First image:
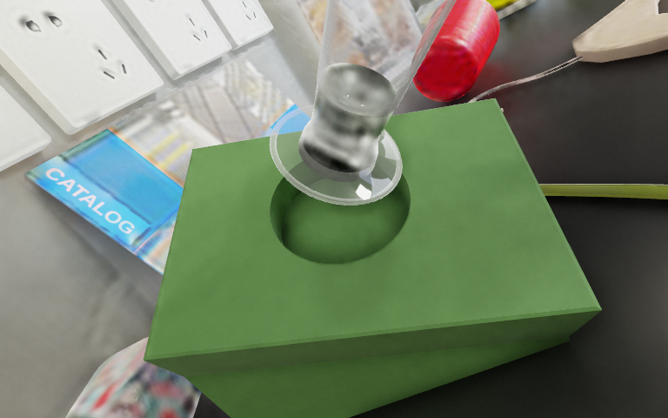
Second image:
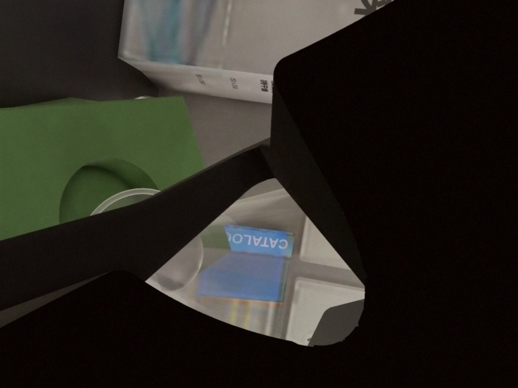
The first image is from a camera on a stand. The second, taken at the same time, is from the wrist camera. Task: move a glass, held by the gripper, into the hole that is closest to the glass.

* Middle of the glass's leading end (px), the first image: (337, 152)
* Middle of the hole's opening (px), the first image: (338, 200)
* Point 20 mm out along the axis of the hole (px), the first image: (328, 161)
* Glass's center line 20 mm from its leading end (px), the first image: (352, 106)
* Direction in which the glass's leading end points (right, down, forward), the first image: [-0.23, 0.58, 0.78]
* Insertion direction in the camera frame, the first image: [0.16, 0.57, 0.81]
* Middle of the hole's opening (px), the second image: (120, 218)
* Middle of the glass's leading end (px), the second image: (143, 249)
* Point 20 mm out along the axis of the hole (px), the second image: (154, 210)
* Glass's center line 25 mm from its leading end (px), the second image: (168, 253)
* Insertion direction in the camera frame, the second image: [-0.83, 0.17, 0.54]
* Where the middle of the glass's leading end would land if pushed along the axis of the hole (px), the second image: (127, 251)
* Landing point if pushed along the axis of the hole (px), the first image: (341, 170)
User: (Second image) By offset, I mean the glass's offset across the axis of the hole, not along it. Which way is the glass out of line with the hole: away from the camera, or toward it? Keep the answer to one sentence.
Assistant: It is out of line away from the camera.
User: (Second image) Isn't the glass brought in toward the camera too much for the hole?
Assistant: No
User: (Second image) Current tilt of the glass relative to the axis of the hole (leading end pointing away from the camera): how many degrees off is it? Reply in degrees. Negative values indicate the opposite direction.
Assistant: 22
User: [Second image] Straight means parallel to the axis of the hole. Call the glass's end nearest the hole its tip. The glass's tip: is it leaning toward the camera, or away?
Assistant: away
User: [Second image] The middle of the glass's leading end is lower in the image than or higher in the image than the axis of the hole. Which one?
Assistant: Lower
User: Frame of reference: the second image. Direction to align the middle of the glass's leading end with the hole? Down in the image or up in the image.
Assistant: Up
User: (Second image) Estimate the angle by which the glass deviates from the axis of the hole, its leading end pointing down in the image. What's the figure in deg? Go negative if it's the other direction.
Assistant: -5
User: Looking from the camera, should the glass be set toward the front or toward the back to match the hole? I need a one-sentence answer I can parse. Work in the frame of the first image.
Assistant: It should be set toward the front.
